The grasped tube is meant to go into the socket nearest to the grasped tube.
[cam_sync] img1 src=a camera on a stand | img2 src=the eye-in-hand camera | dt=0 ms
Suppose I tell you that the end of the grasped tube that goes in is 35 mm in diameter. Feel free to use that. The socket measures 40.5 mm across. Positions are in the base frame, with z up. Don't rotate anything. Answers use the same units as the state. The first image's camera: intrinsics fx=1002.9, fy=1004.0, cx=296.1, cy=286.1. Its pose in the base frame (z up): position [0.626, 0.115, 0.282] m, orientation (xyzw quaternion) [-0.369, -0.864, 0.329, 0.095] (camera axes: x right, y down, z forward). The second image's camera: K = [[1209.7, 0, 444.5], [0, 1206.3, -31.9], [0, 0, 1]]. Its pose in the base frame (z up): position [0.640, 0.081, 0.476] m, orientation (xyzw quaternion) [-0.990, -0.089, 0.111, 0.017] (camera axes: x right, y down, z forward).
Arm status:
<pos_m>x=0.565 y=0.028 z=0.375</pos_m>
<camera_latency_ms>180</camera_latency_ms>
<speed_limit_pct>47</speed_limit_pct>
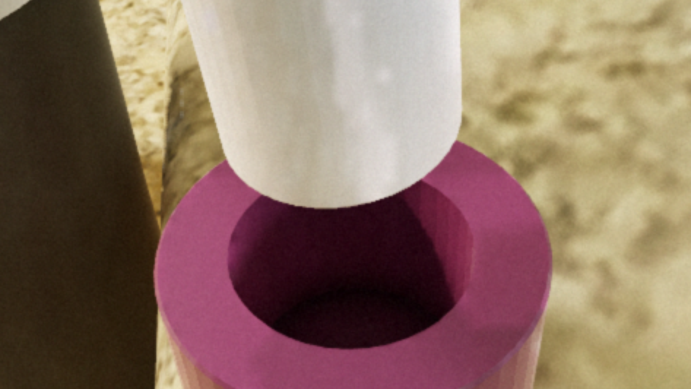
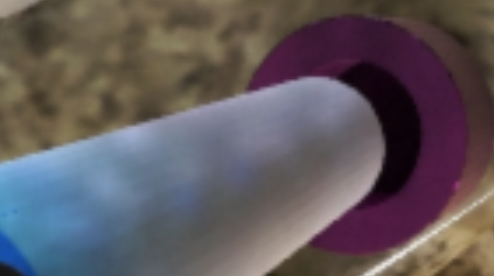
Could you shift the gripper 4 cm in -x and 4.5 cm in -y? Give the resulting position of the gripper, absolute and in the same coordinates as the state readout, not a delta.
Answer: x=0.525 y=-0.017 z=0.375

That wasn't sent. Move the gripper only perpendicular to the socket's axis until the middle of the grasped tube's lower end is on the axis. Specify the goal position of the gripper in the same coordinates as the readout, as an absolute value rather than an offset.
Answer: x=0.565 y=0.029 z=0.375
